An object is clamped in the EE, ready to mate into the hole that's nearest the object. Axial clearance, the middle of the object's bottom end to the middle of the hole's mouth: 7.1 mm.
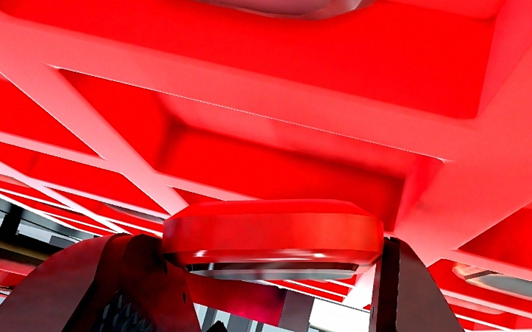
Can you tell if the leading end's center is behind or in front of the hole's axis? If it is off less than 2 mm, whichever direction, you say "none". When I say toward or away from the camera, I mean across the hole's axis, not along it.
none
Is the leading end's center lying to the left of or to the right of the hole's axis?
right
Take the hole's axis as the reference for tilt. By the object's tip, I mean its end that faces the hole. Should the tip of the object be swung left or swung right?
It should be swung right.
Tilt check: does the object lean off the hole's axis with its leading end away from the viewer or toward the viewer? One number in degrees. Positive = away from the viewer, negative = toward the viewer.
0
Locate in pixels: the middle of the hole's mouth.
(259, 168)
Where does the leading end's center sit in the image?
(276, 217)
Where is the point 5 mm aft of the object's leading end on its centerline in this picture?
(276, 247)
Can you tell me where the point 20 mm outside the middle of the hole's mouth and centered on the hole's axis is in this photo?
(225, 285)
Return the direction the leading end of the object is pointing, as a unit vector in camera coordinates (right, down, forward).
[0.00, -0.97, 0.23]
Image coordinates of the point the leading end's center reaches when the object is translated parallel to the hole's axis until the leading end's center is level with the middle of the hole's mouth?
(287, 177)
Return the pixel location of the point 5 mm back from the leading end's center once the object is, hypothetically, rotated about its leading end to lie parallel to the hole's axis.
(268, 246)
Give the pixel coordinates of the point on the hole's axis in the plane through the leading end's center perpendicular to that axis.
(247, 208)
